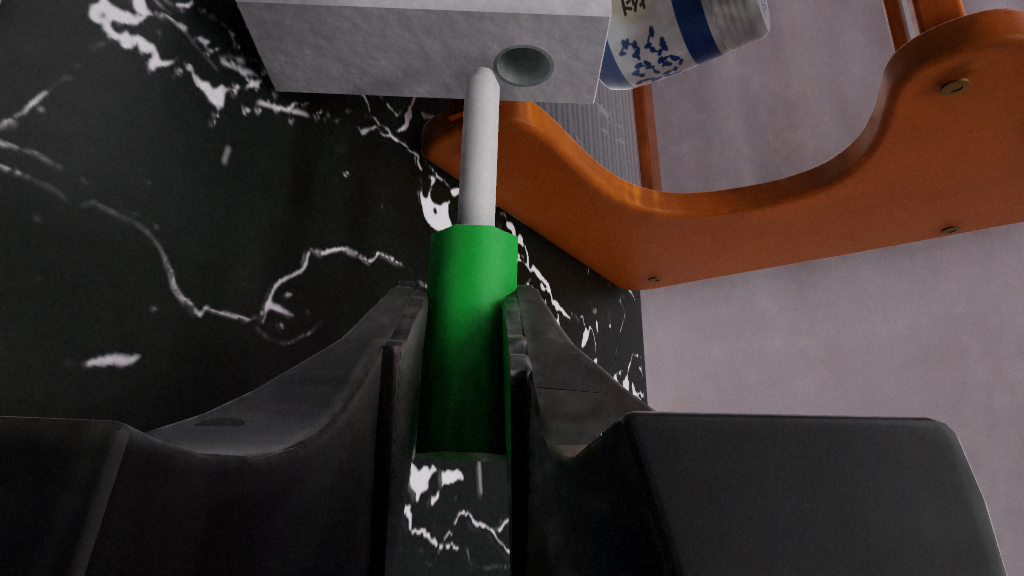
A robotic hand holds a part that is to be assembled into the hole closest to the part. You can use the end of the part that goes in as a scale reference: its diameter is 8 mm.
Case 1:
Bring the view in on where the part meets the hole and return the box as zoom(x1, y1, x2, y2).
zoom(350, 0, 590, 240)
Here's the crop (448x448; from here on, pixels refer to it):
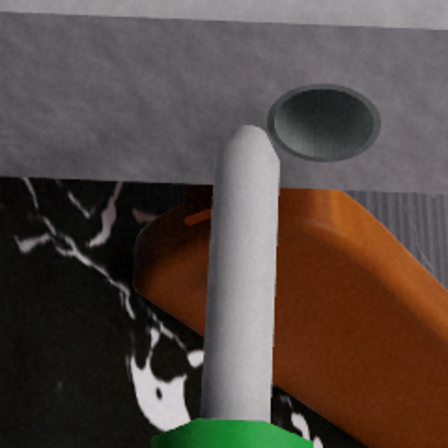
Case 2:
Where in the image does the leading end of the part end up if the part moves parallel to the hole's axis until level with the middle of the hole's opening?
(251, 94)
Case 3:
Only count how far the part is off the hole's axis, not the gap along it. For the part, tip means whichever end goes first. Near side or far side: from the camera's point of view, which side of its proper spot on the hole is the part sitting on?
Near side
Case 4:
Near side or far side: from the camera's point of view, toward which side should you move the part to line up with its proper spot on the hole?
Far side
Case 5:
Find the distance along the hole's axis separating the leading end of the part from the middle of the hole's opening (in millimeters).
6 mm
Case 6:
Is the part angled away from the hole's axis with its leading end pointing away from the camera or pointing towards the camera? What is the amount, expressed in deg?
towards, 5 deg
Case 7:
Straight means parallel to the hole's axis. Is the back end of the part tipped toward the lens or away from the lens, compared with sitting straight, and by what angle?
Away from the lens, 5°
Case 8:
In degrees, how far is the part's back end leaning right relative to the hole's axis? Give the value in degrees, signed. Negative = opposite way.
1
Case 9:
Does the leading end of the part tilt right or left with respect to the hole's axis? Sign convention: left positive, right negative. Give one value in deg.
1
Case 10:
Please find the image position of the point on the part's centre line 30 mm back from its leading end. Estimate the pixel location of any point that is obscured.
(238, 352)
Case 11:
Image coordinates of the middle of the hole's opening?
(323, 124)
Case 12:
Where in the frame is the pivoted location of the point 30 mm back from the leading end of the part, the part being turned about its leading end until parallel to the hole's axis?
(234, 341)
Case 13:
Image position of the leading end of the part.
(248, 135)
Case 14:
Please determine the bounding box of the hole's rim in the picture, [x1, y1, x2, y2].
[274, 89, 373, 157]
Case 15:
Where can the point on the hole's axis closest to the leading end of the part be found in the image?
(322, 164)
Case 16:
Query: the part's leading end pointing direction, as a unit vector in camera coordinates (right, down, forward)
[0.03, -0.95, 0.33]
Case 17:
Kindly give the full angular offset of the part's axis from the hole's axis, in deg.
5 deg
